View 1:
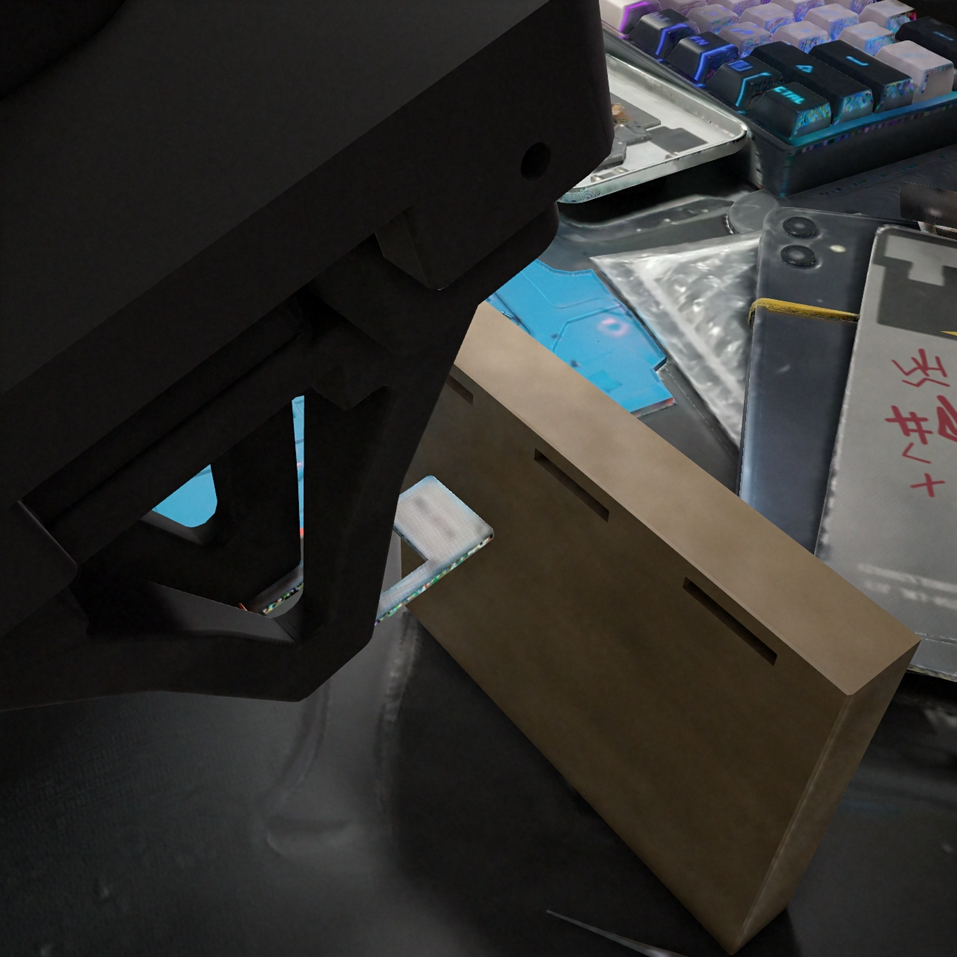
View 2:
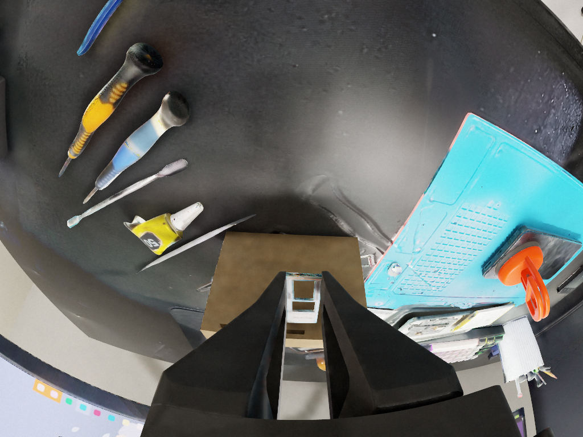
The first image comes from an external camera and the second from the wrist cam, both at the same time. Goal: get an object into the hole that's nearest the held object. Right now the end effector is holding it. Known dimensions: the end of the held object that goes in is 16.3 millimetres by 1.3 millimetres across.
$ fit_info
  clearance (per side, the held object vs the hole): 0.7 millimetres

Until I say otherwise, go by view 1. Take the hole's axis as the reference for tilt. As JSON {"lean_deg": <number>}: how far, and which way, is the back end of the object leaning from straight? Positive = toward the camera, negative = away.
{"lean_deg": -7.9}
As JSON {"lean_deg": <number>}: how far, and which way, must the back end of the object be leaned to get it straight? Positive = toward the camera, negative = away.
{"lean_deg": 7.9}
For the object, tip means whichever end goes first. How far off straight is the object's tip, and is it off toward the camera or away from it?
7.9°, toward the camera
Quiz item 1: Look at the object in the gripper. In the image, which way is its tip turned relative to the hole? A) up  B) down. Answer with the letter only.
A
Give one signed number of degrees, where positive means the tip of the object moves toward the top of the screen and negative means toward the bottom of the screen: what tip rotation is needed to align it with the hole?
-5.5
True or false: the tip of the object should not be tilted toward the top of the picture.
True
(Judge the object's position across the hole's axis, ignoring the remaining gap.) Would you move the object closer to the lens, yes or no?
Yes
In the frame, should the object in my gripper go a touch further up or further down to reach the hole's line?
down
